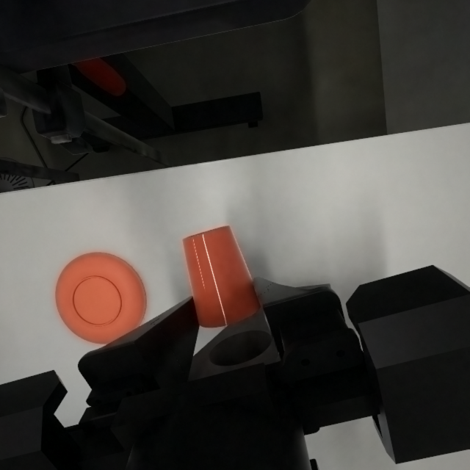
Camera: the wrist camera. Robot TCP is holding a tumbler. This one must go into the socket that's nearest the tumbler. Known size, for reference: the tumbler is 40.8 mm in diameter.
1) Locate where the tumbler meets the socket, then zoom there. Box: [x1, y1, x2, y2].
[120, 170, 360, 410]
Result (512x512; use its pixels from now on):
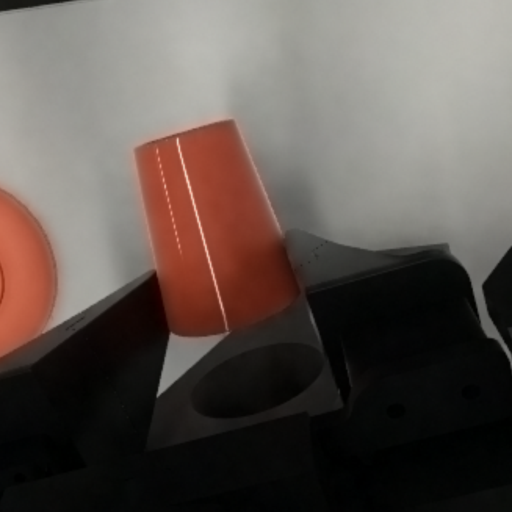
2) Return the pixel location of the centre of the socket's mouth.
[256, 377]
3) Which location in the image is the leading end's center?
[235, 305]
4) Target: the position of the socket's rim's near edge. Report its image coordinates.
[267, 410]
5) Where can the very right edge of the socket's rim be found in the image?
[322, 354]
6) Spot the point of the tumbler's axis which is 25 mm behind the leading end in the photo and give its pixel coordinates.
[211, 224]
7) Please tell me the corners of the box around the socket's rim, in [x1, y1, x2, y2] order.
[190, 342, 323, 418]
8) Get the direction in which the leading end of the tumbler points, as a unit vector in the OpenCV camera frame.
[0.28, 0.96, 0.06]
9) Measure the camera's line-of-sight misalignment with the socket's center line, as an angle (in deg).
65
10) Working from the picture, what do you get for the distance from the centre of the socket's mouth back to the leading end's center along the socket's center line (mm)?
23.7
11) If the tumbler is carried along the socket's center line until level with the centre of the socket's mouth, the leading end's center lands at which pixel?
[259, 379]
